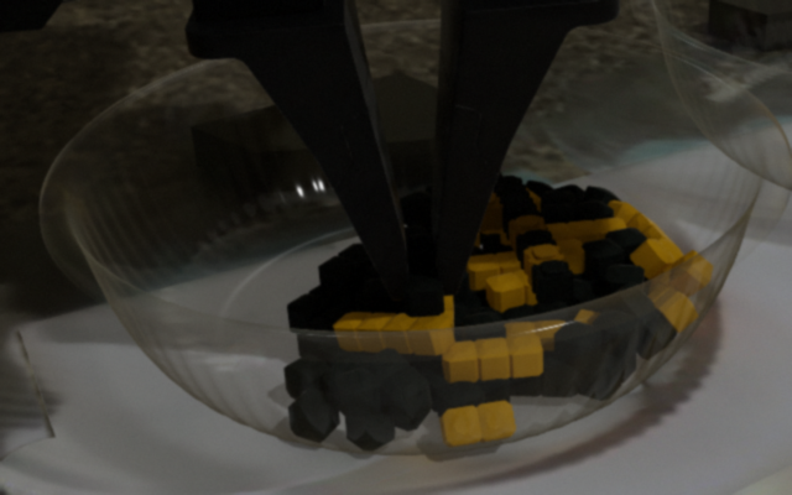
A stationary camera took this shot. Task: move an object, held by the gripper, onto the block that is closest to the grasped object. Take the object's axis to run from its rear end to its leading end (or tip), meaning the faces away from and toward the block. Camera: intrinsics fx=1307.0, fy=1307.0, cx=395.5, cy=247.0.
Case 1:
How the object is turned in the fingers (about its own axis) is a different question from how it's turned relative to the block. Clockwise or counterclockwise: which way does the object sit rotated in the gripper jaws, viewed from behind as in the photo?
Clockwise
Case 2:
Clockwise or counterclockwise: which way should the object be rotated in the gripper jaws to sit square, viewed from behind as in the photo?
Counterclockwise
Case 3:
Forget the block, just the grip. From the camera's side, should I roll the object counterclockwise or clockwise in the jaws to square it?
counterclockwise
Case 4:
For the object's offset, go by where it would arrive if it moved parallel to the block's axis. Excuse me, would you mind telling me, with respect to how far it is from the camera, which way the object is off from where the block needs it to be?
Too near the camera
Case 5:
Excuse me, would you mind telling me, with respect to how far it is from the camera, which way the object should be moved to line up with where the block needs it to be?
Farther from the camera
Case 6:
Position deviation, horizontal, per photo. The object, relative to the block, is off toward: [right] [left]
Left
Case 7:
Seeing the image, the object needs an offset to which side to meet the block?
The right
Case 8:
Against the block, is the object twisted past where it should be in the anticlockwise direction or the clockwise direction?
anticlockwise
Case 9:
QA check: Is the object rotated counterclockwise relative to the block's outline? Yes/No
Yes
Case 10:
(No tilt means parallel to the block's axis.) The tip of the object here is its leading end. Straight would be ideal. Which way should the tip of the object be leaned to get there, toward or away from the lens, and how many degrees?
Toward the lens, 4°
